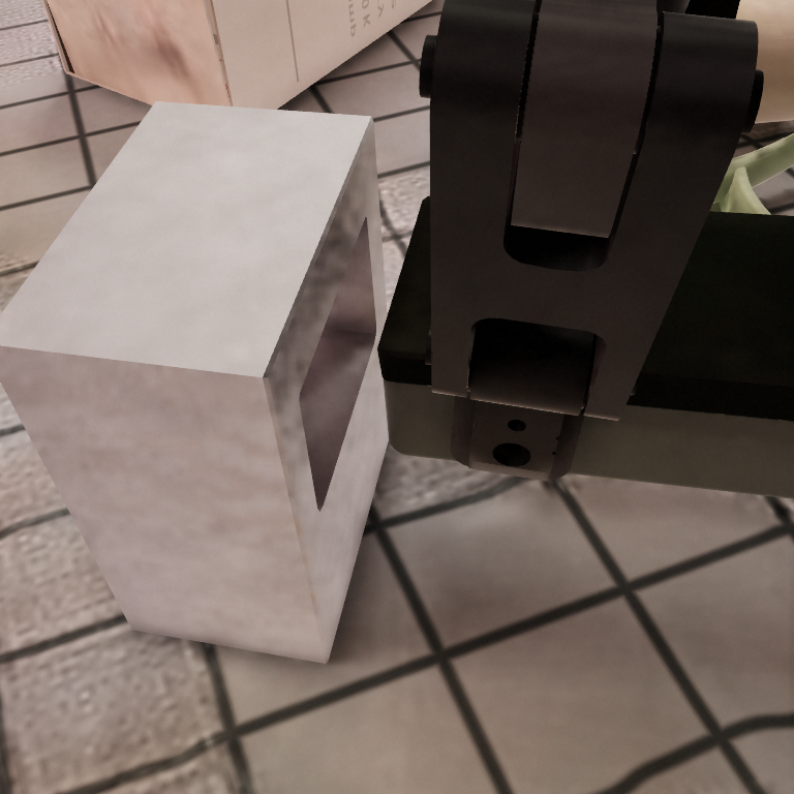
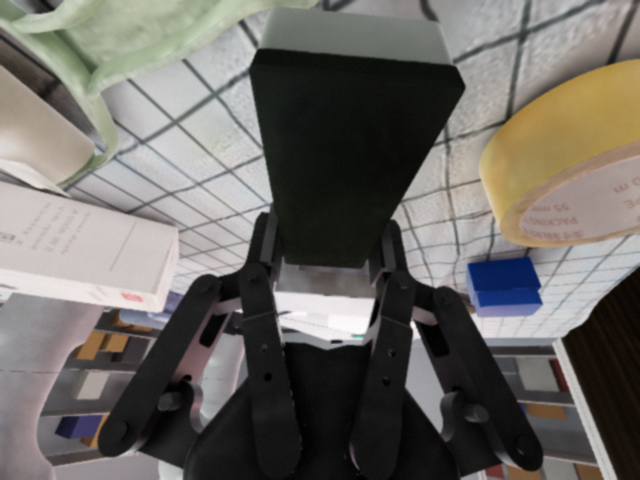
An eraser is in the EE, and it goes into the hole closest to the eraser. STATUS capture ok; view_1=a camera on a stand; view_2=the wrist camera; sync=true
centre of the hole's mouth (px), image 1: (343, 361)
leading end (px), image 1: (403, 320)
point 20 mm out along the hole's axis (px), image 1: (440, 372)
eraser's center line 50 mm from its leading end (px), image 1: (654, 341)
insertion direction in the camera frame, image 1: [-0.98, -0.12, 0.17]
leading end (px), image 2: (324, 245)
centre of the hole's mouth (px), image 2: (337, 249)
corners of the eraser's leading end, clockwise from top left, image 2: (290, 223), (359, 228), (361, 269), (285, 264)
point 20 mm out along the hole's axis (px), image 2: (340, 234)
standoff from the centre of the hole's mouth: 10.8 mm
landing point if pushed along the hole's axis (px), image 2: (323, 253)
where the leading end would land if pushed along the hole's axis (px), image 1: (352, 315)

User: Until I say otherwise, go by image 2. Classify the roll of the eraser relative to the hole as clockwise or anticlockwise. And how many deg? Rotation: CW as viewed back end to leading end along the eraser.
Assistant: anticlockwise, 1°

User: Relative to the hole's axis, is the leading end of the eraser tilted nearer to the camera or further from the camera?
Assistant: further

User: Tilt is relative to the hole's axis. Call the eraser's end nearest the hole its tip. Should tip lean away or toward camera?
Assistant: toward

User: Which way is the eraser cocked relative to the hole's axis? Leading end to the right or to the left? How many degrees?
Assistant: 0°

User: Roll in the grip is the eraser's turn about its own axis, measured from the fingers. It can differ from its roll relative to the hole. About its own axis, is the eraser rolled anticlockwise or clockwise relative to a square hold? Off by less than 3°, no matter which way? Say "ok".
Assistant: ok

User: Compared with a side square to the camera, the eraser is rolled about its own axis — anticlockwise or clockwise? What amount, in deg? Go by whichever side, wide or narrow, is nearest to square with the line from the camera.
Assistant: anticlockwise, 6°

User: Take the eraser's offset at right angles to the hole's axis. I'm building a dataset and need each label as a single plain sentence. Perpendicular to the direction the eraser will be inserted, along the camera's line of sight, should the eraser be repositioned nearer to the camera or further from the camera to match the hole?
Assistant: It should be repositioned further from the camera.

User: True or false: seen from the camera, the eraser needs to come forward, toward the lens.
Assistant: False

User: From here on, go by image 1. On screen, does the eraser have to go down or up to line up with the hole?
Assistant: Down

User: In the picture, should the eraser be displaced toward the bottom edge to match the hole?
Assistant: Yes
